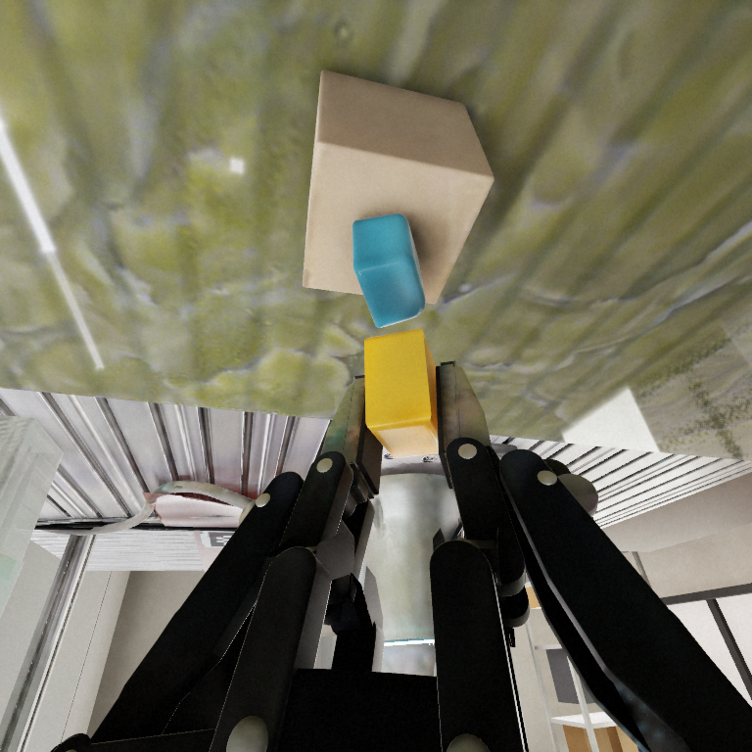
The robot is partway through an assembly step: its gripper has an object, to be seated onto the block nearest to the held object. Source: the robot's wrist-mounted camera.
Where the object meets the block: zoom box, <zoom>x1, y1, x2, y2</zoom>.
<zoom>270, 190, 580, 500</zoom>
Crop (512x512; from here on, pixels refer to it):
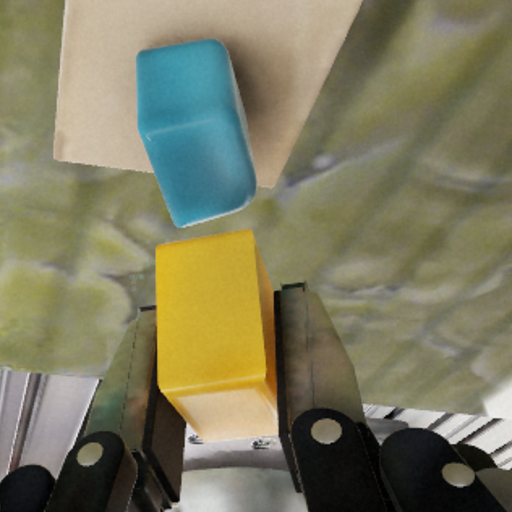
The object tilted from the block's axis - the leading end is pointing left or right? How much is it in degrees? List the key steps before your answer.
Leading end at (220, 274)
30 mm back along its center line: (229, 410)
If it were straight, that would be at (234, 402)
The difference has a component of 6.1 px left
At about 5.35 px/mm, that's 6.1 / 5.35 = 1.1 mm
Its rear end leans asin(1.1 / 30) = 2° that way, so its leading end points right
Answer: right, 2°
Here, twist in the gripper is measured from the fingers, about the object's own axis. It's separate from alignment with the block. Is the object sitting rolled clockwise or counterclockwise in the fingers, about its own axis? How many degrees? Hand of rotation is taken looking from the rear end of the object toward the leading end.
0°
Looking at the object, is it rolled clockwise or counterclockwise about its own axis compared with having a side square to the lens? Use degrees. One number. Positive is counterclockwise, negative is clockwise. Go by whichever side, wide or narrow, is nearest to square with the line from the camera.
+11
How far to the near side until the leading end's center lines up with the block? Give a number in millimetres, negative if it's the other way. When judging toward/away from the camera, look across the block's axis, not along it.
+12.2
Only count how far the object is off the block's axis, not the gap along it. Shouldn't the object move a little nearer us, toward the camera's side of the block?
Yes
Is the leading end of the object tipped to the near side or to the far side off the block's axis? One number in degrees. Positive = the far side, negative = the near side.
-7
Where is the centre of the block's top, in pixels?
(203, 178)
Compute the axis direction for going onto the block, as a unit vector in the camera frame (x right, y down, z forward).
[-0.05, -0.82, 0.57]
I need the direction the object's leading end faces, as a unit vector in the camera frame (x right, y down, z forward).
[-0.03, -0.89, 0.46]
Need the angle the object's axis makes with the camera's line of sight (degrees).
60°
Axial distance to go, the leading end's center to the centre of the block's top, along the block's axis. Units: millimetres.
16.3 mm
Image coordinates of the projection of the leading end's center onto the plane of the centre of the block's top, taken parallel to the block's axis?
(213, 217)
